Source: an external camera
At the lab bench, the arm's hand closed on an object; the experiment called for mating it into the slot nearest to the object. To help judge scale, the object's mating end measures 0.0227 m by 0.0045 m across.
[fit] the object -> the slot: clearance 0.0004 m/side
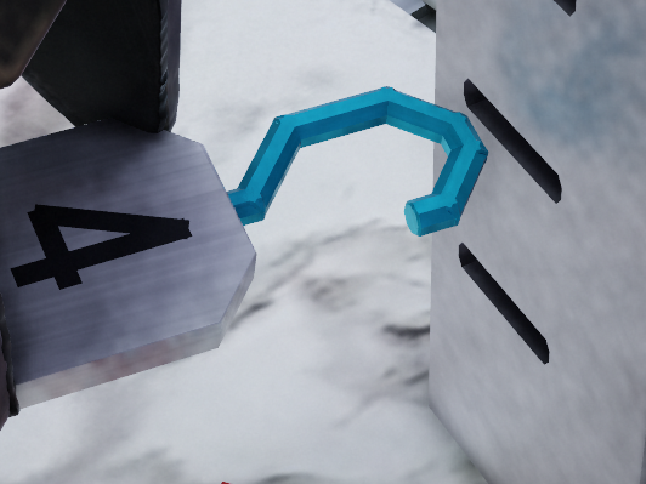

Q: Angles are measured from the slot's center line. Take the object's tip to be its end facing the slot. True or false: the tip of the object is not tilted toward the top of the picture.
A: True

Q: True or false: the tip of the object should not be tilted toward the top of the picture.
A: False

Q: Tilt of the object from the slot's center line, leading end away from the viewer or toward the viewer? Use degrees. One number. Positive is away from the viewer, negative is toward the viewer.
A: -1

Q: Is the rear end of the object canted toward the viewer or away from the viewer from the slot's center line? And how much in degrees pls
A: 1 degree away

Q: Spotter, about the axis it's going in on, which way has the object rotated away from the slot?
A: Clockwise

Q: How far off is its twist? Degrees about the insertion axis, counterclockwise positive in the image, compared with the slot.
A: -11
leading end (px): [477, 138]
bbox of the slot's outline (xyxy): [463, 73, 562, 208]
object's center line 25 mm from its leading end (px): [303, 188]
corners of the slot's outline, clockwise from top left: [464, 73], [562, 179], [560, 208], [463, 102]
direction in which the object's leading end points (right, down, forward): [0.92, -0.25, 0.29]
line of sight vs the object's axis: 68 degrees
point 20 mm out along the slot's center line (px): [380, 194]
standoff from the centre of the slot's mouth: 0.0045 m
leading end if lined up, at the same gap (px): [482, 151]
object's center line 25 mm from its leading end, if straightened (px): [311, 206]
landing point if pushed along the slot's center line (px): [506, 126]
